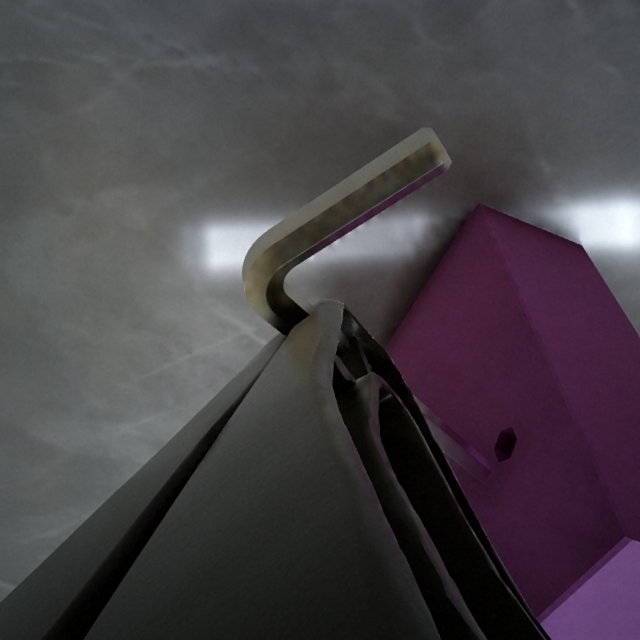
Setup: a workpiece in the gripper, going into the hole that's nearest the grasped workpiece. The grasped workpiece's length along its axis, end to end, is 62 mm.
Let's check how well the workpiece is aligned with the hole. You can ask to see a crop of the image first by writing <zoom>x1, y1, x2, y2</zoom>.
<zoom>360, 370, 550, 560</zoom>
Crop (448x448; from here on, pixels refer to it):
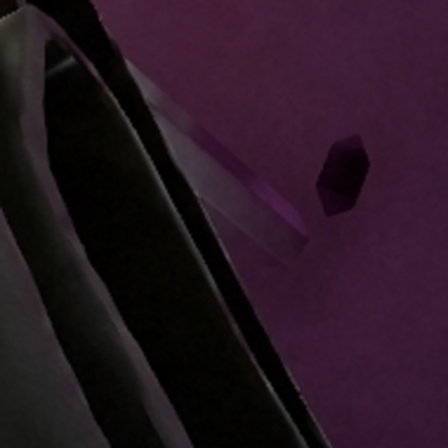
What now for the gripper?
Swing the workpiece's back end 13° toward the bottom of the picture and 32° to the far side, pivoting on its leading end. Move the workpiece 5 mm toward the top of the picture and 1 mm to the far side. Then guide it straight in.
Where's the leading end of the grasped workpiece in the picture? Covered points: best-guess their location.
[280, 241]
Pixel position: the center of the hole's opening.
[342, 175]
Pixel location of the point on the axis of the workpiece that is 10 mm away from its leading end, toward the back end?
[219, 187]
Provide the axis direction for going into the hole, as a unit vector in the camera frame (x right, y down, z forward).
[0.91, 0.30, 0.28]
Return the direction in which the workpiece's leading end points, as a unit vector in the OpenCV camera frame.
[0.53, 0.48, 0.70]
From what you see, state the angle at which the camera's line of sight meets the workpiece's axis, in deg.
29°
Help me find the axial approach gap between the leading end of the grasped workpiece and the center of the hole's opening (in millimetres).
4 mm
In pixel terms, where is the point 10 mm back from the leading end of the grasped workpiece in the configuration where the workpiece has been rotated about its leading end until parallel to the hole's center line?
[149, 203]
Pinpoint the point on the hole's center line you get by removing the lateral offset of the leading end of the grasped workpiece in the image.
[294, 161]
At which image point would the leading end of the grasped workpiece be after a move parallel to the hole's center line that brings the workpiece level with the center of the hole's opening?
[328, 255]
